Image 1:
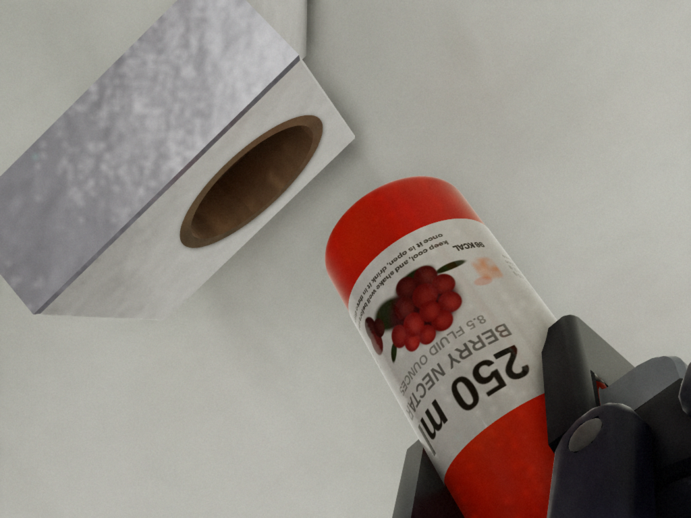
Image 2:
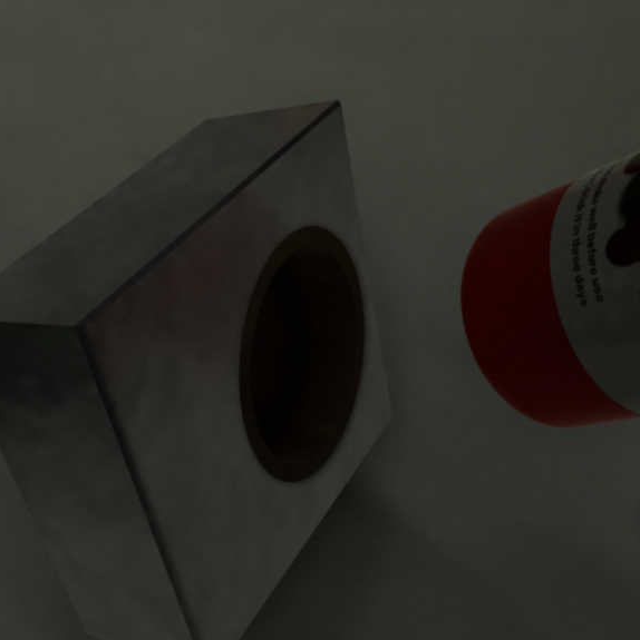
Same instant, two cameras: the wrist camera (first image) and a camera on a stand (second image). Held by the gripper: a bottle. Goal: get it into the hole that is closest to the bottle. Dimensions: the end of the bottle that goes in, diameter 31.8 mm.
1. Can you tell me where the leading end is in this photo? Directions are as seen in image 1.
(389, 227)
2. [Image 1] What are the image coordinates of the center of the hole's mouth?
(253, 183)
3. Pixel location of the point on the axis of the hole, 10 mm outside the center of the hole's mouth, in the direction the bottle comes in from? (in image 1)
(284, 217)
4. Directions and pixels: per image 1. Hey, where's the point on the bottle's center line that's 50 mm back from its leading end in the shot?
(518, 425)
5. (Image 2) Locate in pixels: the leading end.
(528, 321)
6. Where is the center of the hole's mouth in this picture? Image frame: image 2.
(308, 356)
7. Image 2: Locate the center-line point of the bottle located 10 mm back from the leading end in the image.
(598, 301)
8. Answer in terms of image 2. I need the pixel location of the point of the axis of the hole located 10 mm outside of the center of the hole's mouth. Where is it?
(371, 361)
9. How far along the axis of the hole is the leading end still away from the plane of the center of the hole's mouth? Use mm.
26.7 mm
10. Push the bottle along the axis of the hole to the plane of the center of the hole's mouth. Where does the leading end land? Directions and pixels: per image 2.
(349, 315)
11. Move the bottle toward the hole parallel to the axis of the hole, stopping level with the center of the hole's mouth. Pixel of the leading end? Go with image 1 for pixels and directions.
(304, 137)
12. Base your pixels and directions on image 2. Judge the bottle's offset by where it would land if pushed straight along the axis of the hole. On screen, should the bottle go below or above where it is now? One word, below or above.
below
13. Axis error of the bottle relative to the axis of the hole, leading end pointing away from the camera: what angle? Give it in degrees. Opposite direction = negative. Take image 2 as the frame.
22
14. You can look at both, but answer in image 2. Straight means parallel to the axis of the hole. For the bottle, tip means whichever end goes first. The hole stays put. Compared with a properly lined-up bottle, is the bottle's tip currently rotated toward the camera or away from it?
The tip is rotated 22° away from the camera.
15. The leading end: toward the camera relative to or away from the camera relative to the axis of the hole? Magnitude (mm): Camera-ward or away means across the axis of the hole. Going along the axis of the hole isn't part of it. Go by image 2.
Away, 12.8 mm
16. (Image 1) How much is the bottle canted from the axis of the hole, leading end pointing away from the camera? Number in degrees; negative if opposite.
26
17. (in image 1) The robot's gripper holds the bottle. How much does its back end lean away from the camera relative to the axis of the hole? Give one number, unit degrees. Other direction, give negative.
-26
